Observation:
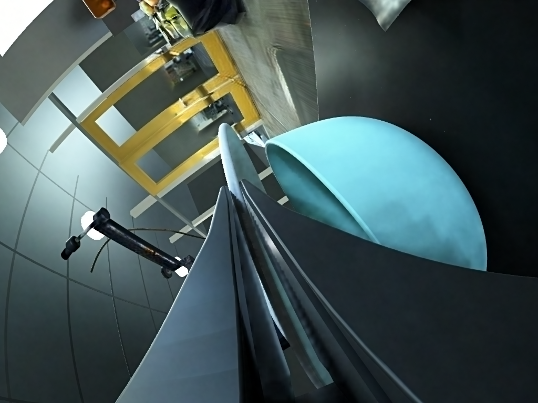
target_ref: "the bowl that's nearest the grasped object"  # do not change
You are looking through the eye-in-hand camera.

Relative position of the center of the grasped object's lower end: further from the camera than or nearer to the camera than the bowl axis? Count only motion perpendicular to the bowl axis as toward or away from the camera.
Further
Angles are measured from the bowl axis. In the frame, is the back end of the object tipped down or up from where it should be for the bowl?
up
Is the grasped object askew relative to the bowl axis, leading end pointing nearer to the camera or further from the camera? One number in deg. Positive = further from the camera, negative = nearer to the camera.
0
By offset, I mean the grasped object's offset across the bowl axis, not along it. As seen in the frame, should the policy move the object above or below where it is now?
Below
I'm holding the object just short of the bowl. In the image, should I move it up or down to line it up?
down
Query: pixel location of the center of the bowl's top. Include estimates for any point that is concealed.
[342, 261]
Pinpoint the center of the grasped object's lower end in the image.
[286, 255]
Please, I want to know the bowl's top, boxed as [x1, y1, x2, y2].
[264, 140, 435, 369]
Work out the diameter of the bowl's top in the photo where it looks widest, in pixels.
282 px
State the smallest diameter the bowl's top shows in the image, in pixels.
48 px
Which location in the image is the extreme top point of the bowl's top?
[266, 158]
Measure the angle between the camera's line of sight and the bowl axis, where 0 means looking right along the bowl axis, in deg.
83°
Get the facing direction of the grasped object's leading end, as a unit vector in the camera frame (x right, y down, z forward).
[0.92, -0.38, -0.05]
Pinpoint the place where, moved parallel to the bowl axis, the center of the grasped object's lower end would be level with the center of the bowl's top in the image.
[319, 232]
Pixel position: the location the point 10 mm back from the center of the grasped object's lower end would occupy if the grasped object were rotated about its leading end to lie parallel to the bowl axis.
[274, 264]
